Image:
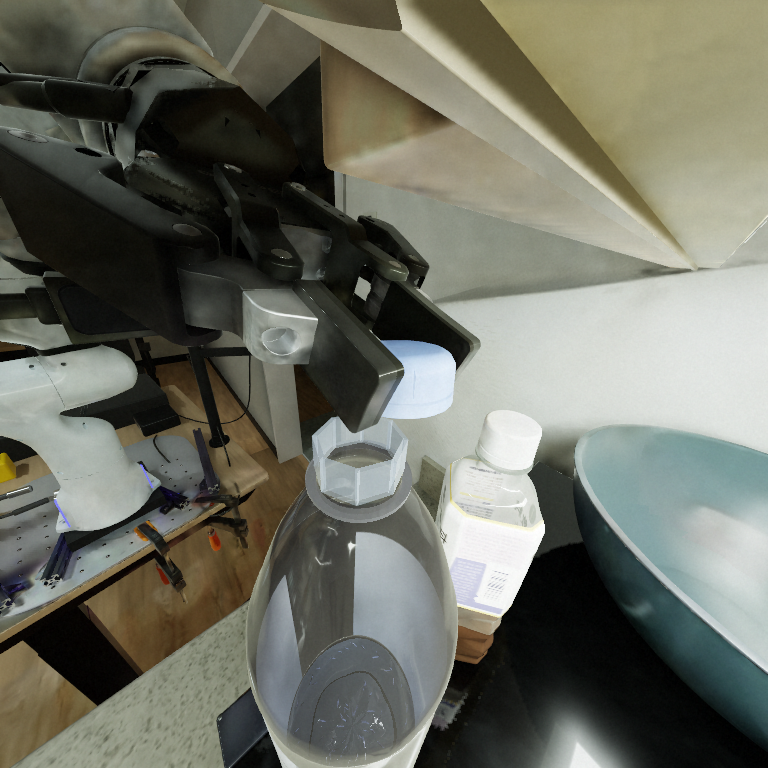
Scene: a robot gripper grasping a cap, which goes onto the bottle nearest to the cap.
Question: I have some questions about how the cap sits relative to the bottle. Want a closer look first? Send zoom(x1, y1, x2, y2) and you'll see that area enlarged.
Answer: zoom(230, 300, 520, 590)
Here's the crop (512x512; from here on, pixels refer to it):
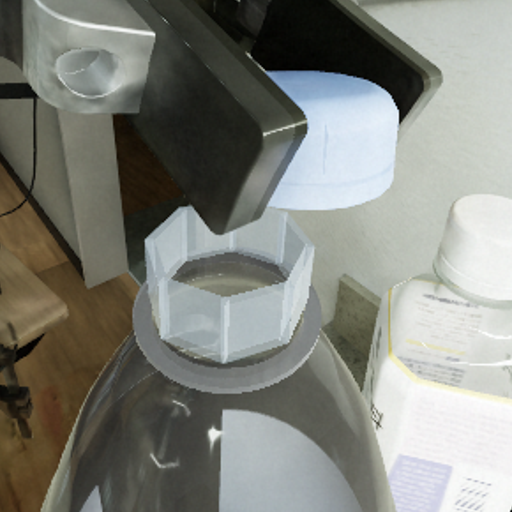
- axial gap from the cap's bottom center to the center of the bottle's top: 8 mm
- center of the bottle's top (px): (231, 242)
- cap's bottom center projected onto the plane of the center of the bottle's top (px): (294, 207)
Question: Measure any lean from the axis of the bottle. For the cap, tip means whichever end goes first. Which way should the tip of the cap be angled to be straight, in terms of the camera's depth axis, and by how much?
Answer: Away from the camera, 6.2°
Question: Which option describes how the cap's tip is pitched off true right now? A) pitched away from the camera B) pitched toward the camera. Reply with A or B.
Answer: B
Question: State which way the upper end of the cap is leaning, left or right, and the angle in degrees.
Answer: Left, 2.2 degrees
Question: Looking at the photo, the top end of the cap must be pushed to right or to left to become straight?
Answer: right
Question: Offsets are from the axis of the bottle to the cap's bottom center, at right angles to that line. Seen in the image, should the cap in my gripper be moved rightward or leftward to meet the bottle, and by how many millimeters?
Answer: Leftward, 10 mm
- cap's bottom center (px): (298, 169)
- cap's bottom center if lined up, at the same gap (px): (232, 200)
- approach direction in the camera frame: [-0.05, 0.90, 0.43]
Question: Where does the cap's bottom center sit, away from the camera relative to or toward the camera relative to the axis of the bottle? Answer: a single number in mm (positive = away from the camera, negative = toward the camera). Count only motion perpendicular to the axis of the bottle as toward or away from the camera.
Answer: +11
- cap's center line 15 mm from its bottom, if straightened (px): (305, 86)
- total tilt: 6.5 degrees
